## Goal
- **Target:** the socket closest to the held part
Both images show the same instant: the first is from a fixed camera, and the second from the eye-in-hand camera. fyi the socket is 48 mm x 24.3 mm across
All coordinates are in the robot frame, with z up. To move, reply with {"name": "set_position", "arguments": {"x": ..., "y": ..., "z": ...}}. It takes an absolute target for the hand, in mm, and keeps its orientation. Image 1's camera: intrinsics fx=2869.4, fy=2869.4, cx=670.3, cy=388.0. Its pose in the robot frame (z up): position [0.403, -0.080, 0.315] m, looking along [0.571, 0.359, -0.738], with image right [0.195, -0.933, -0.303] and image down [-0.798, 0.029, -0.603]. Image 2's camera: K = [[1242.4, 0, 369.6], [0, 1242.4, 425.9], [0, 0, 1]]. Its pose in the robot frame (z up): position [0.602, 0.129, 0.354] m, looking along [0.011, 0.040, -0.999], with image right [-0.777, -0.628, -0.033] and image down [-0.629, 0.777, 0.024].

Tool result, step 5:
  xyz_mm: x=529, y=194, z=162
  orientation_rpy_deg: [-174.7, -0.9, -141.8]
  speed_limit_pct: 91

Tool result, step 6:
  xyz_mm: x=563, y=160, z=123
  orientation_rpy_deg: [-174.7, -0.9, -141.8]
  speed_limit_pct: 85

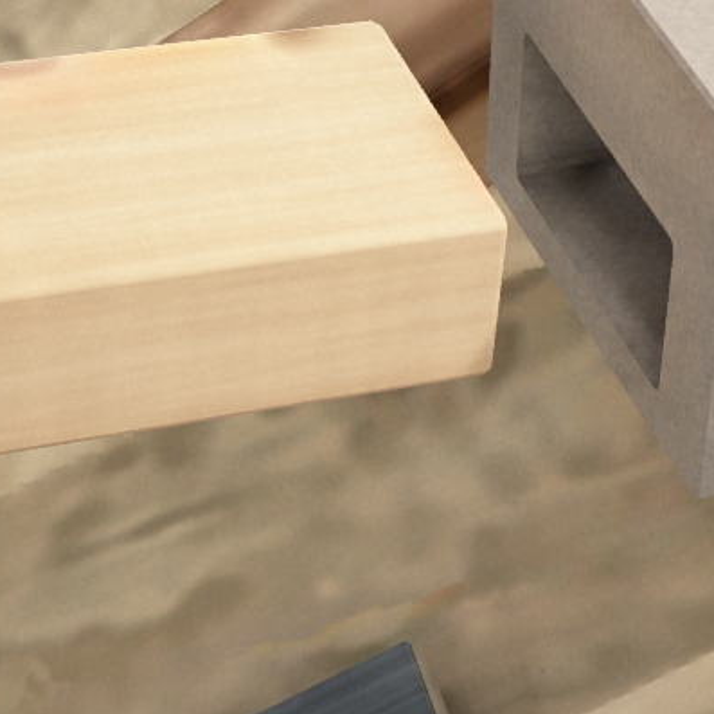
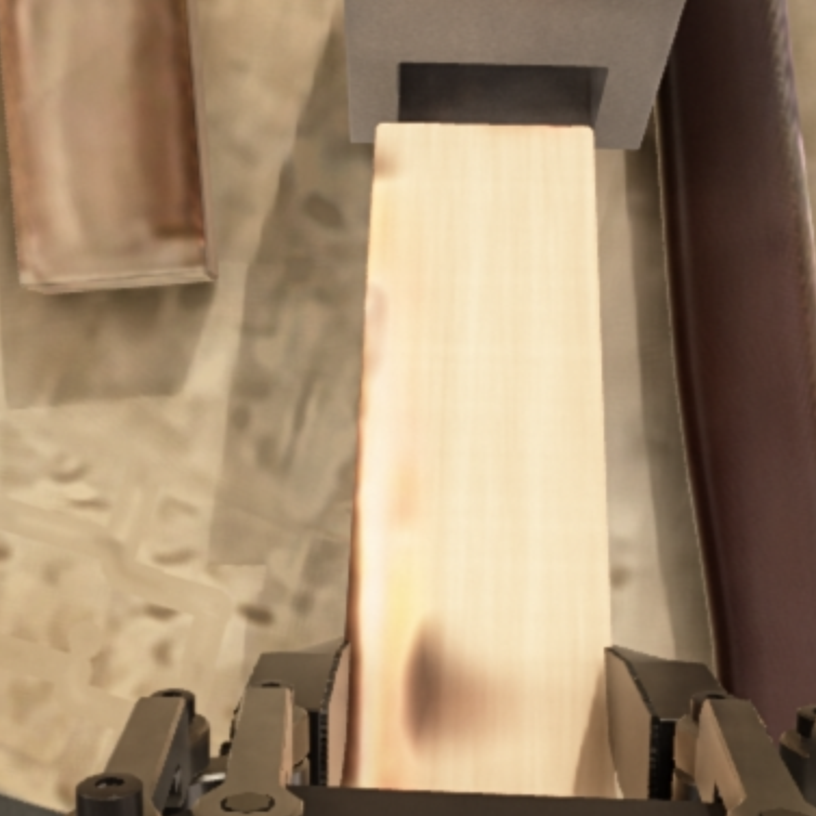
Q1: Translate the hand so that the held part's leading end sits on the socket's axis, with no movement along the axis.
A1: {"name": "set_position", "arguments": {"x": 559, "y": 159, "z": 119}}
